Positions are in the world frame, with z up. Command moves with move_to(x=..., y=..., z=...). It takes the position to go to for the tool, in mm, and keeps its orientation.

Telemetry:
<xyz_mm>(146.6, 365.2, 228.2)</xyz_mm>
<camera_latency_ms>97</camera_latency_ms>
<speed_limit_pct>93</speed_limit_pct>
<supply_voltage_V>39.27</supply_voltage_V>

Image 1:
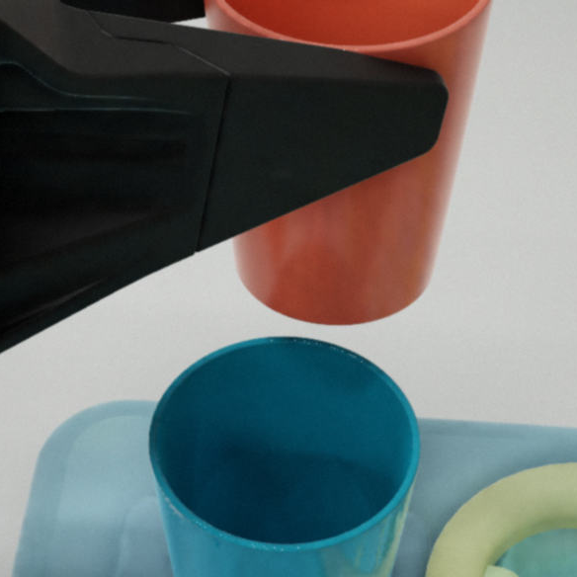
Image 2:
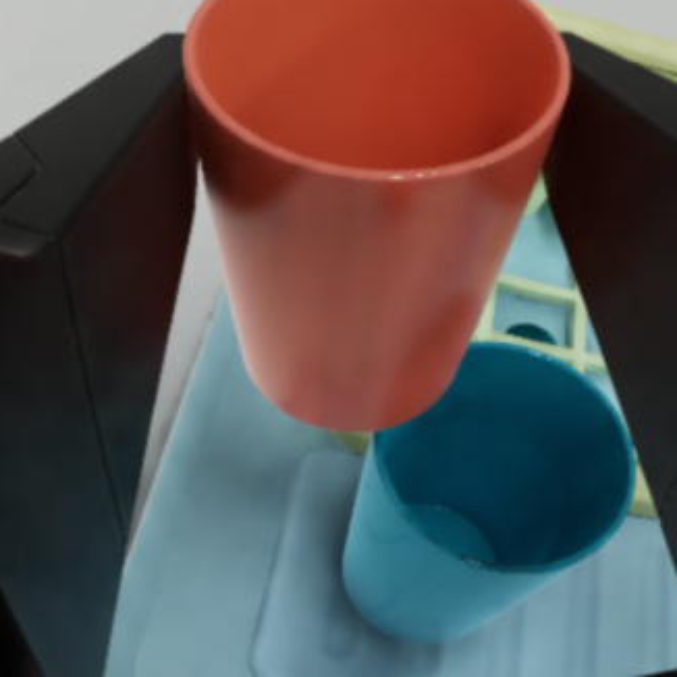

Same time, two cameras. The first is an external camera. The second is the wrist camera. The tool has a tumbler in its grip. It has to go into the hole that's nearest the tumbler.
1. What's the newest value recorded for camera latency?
97 ms
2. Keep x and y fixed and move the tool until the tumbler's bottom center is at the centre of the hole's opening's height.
move_to(x=146.6, y=365.2, z=218.1)
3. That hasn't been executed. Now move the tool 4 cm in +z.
move_to(x=146.6, y=365.2, z=268.2)
